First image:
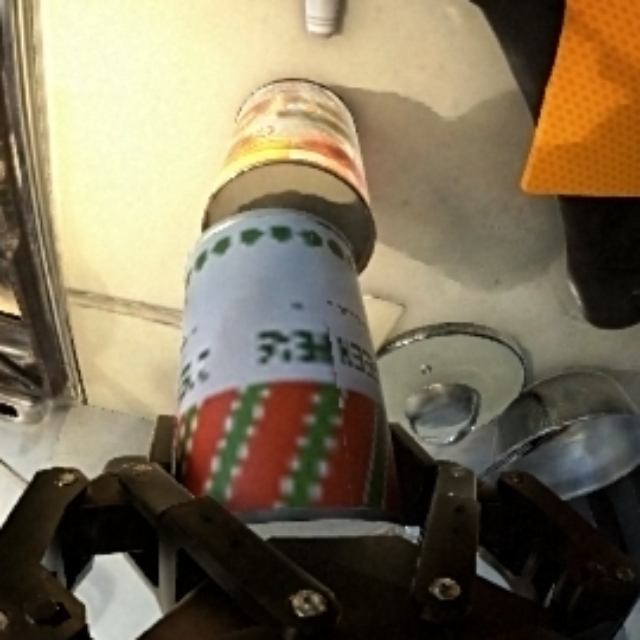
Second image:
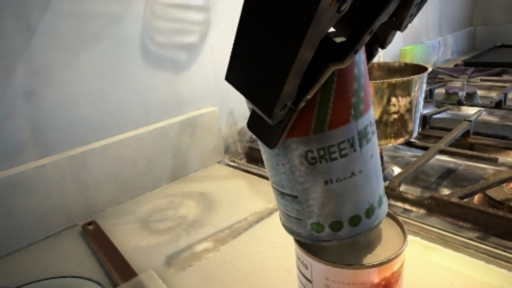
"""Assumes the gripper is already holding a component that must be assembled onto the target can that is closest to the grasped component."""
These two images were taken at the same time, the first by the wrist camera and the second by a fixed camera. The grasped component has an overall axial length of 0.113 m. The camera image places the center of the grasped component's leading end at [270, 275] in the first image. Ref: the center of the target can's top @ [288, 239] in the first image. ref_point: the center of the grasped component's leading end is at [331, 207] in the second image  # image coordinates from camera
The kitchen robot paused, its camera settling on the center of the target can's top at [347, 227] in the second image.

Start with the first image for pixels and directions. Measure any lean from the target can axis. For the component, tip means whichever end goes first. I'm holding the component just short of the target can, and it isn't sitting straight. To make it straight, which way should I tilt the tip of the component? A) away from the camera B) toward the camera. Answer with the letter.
A

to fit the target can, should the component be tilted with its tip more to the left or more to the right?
right

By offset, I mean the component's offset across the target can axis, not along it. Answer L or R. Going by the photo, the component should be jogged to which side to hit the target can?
R

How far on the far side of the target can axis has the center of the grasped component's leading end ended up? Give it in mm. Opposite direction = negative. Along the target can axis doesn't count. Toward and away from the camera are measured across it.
14.6

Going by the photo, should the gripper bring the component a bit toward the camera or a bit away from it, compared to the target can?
A bit toward the camera, 14.6 mm.
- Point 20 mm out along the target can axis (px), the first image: [285, 269]
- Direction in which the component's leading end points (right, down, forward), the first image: [0.03, -0.82, 0.57]
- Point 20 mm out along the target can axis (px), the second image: [347, 201]
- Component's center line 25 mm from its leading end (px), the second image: [325, 178]
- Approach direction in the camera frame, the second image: [0.11, 0.93, 0.35]
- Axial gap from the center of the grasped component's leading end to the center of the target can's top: 8.1 mm
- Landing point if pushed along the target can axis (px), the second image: [332, 217]
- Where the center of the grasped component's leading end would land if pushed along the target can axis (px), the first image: [271, 263]

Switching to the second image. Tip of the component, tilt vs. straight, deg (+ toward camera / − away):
-6°

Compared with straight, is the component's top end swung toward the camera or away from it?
The top end is swung toward the camera.
